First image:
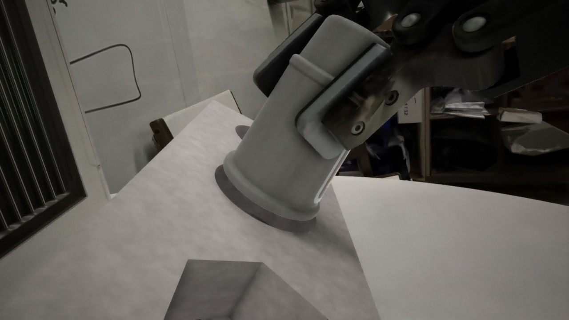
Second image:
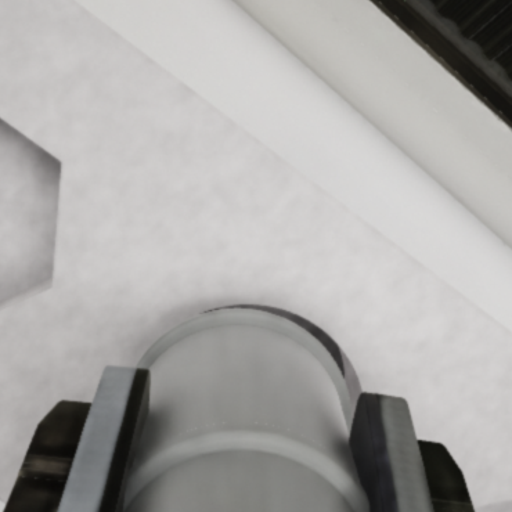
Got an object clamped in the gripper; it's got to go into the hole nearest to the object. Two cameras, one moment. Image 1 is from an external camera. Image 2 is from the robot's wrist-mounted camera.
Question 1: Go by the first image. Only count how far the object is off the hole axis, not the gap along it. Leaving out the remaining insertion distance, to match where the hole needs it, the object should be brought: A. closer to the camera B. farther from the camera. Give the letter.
B
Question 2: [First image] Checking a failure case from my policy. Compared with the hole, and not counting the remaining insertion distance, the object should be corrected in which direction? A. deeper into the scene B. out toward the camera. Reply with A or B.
A
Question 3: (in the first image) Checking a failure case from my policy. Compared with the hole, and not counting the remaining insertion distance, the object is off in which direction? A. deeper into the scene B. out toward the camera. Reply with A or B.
B
